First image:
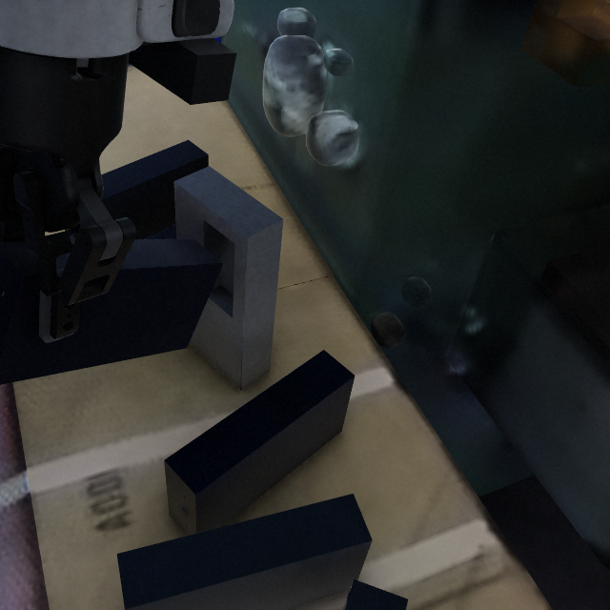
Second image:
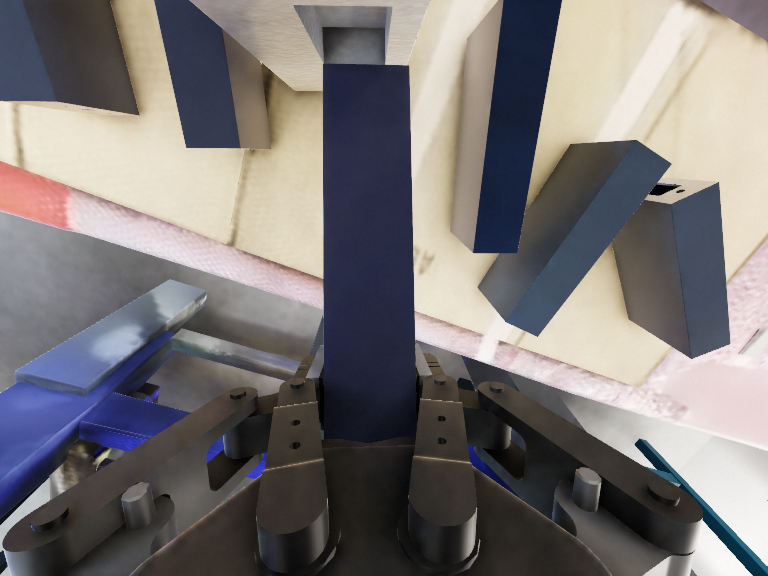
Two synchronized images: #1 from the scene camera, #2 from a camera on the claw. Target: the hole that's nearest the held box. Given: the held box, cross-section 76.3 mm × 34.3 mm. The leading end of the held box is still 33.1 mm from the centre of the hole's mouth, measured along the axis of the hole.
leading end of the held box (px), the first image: (190, 294)
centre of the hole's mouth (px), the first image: (218, 270)
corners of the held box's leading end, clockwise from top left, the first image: (193, 238), (223, 263), (187, 348), (159, 322)
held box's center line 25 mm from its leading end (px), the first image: (165, 297)
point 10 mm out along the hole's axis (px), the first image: (208, 276)
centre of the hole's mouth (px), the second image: (350, 42)
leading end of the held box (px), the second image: (366, 120)
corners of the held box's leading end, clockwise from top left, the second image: (322, 62), (409, 64), (394, 156), (339, 156)
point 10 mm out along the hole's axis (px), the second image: (351, 67)
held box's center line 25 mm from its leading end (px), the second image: (367, 168)
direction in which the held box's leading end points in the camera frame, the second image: [-0.02, -1.00, 0.06]
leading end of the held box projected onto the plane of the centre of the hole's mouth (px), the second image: (365, 42)
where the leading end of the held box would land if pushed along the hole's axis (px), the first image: (224, 275)
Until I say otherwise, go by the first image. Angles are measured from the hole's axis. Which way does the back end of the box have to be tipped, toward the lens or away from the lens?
Away from the lens
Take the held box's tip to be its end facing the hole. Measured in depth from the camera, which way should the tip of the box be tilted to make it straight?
Toward the camera
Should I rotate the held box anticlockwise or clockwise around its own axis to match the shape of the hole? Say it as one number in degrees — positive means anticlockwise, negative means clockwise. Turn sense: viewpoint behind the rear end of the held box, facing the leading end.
1
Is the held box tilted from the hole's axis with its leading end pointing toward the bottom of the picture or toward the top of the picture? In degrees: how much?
down, 16°
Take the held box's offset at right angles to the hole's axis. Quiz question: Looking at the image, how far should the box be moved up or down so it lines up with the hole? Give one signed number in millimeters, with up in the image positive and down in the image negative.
+5.4 mm
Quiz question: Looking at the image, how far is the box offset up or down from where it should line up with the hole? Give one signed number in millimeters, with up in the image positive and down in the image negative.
-5.4 mm
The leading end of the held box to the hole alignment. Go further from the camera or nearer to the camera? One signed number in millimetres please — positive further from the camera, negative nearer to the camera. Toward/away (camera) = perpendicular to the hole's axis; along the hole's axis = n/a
4.8
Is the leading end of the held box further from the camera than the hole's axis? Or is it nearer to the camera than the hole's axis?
nearer
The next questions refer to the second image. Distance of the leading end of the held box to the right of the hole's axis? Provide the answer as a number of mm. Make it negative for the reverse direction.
7.2
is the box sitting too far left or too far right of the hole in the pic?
too far right
